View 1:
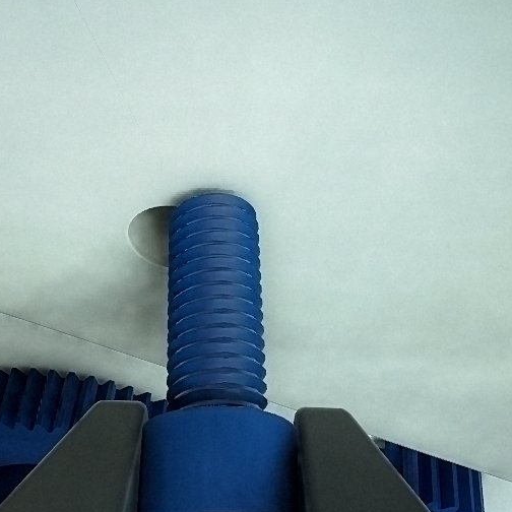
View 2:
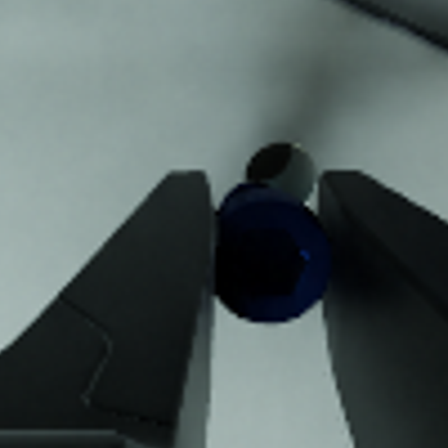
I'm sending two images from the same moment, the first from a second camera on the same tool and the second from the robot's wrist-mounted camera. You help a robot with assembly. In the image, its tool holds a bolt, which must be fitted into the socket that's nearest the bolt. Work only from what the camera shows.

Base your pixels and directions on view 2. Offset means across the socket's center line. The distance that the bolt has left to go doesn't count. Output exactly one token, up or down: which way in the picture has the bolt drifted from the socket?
down
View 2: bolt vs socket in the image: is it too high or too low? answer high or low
low
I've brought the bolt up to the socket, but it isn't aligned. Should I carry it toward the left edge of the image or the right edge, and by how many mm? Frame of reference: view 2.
The right edge, 3.8 mm
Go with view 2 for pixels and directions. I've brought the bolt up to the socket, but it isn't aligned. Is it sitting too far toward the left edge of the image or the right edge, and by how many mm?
The left edge, 3.8 mm
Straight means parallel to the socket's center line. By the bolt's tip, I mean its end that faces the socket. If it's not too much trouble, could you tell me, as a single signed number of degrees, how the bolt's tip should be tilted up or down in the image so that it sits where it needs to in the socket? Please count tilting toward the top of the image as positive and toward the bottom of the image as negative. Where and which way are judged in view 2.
+7°
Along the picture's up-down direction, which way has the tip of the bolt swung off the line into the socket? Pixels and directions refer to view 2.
Downward
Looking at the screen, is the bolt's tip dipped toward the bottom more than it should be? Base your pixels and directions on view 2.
Yes
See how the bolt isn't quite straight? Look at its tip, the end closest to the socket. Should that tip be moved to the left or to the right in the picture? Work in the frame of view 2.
Left
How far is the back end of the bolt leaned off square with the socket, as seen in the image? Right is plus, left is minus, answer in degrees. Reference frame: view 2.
-7°
